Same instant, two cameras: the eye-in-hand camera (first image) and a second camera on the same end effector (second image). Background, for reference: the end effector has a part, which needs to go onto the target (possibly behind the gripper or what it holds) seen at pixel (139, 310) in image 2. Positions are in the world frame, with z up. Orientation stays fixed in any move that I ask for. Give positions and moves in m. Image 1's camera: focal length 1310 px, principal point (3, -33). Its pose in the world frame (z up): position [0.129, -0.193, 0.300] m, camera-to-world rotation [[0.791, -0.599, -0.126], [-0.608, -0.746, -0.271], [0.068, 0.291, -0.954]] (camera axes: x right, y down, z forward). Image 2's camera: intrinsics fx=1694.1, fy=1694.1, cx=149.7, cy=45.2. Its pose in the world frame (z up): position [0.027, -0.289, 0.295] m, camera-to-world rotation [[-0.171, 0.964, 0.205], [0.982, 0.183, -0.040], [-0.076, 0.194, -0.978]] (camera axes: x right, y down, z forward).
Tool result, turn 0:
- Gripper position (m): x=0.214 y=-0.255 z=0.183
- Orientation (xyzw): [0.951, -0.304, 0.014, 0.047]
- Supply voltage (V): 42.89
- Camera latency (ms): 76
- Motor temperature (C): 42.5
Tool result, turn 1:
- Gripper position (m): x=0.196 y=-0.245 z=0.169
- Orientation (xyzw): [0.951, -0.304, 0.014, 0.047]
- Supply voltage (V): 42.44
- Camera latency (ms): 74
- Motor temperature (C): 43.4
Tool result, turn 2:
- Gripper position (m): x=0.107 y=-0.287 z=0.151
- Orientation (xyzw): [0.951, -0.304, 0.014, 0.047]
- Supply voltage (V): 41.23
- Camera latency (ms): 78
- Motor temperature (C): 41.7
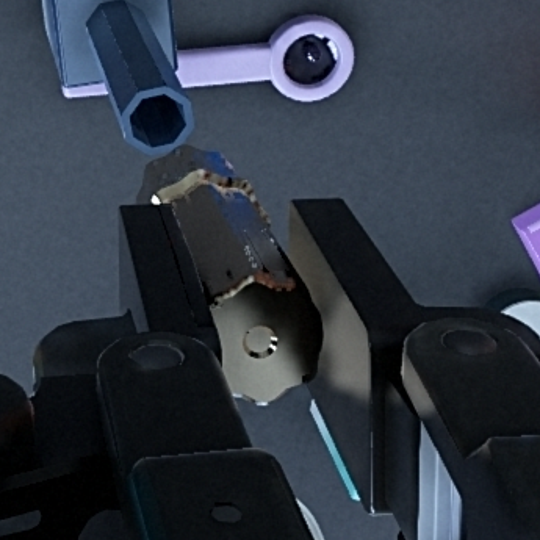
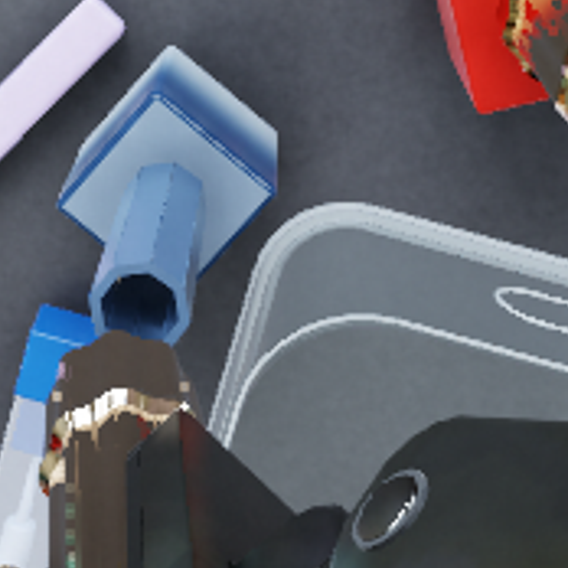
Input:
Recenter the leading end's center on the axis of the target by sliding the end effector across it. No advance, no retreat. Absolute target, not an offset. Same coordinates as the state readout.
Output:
x=0.107 y=-0.287 z=0.151
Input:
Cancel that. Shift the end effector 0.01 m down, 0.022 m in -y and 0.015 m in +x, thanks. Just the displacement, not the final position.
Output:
x=0.015 y=-0.022 z=-0.010
